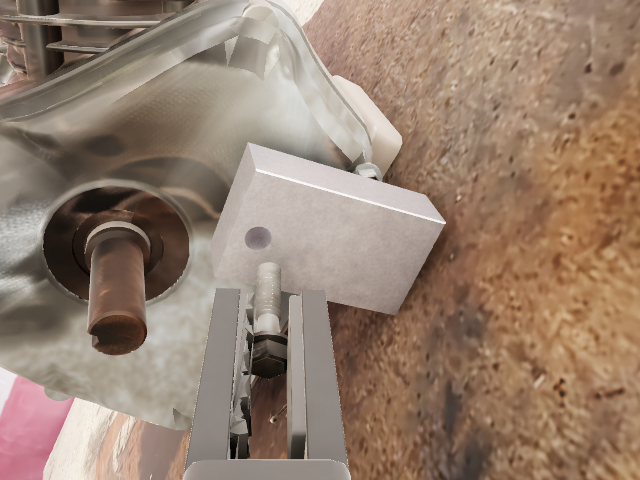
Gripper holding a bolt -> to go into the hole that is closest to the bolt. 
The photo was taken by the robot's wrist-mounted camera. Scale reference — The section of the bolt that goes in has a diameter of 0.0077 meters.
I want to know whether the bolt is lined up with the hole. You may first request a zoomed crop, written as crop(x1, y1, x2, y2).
crop(170, 190, 340, 360)
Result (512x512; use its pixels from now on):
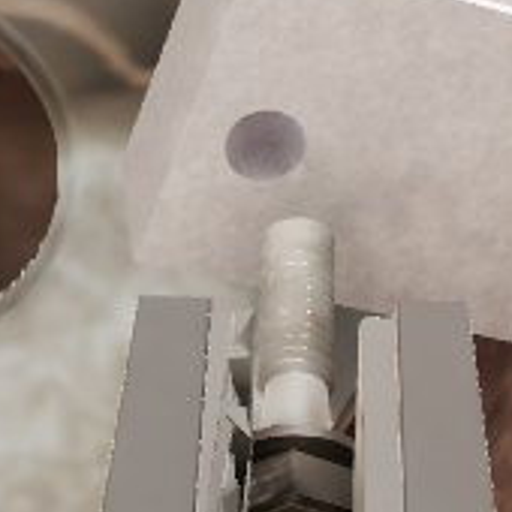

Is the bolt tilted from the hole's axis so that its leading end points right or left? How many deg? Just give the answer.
right, 11.2 degrees

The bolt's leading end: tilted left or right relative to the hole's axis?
right

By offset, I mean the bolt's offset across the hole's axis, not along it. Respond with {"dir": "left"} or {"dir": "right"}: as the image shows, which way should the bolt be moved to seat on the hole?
{"dir": "left"}

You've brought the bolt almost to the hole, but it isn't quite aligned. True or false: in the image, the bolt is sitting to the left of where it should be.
False

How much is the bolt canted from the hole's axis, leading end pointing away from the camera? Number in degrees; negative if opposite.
-11.8

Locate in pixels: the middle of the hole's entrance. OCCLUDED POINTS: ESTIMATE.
(265, 145)

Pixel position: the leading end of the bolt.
(298, 242)

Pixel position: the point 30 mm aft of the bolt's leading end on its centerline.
(294, 474)

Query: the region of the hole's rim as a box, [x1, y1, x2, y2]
[224, 110, 306, 180]

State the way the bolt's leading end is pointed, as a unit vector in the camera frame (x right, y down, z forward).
[-0.04, -0.70, 0.71]

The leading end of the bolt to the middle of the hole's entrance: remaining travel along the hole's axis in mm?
21 mm

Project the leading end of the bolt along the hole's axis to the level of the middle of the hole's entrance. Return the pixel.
(272, 143)

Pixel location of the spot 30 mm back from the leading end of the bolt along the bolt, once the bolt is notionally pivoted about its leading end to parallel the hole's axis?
(343, 418)

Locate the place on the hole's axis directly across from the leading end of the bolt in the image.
(290, 245)
